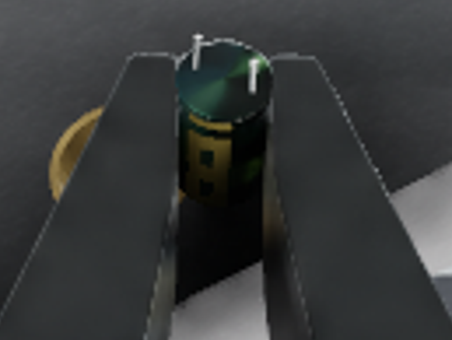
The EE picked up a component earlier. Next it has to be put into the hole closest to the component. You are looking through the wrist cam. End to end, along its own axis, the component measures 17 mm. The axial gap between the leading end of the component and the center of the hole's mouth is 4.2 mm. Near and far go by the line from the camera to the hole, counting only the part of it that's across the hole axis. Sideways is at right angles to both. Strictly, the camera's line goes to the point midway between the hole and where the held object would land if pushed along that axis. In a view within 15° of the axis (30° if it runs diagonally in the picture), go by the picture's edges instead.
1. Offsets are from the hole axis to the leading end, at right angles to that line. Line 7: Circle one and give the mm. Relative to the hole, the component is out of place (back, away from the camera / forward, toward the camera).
Forward, toward the camera, 5.3 mm
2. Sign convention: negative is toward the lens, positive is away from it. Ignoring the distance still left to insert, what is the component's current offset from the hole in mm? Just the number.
-5.3
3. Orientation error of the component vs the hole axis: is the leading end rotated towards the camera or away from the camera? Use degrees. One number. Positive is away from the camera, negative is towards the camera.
-7
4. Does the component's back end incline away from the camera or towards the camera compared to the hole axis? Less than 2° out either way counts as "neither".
Away
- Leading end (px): [219, 170]
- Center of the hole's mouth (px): [120, 169]
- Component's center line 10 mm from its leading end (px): [223, 102]
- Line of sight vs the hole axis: 26°
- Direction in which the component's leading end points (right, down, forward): [-0.10, 0.57, 0.82]
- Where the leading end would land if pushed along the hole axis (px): [225, 189]
